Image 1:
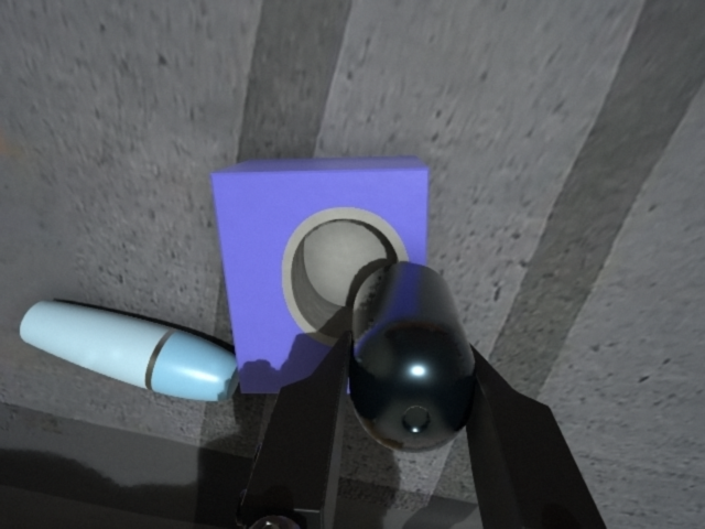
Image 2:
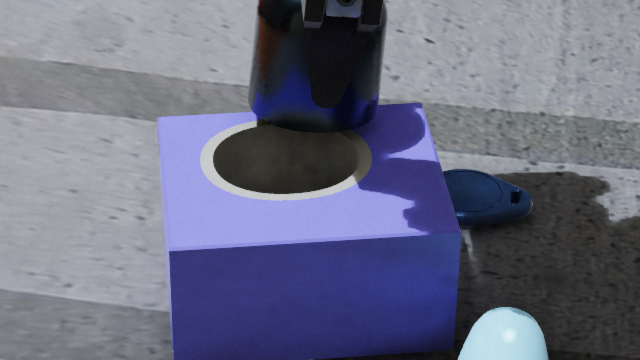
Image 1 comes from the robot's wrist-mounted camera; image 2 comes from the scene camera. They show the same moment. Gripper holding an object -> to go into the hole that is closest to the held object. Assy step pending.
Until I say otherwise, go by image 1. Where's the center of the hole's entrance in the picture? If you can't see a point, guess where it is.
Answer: (345, 282)

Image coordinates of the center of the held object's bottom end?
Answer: (403, 317)

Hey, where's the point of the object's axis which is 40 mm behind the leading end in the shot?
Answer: (415, 414)

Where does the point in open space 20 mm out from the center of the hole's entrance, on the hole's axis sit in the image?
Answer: (341, 309)

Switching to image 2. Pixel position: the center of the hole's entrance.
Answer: (286, 157)

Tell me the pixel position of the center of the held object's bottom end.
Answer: (312, 103)

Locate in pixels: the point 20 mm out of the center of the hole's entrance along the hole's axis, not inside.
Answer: (286, 97)

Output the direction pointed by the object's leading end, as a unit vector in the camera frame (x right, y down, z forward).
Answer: [-0.09, 0.82, 0.56]

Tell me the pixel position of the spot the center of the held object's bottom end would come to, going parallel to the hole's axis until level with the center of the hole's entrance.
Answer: (312, 121)

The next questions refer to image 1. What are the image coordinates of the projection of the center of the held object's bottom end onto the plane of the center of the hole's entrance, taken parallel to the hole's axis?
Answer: (402, 309)

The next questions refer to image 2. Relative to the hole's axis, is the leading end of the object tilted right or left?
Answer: Left

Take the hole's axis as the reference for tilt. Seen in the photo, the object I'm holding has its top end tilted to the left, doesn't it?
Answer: No

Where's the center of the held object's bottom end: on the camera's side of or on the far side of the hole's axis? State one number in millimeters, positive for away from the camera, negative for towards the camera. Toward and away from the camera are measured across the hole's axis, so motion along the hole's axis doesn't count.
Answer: 18.9

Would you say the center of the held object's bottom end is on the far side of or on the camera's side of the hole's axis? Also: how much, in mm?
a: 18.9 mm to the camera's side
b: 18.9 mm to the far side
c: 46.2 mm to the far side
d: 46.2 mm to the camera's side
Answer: b
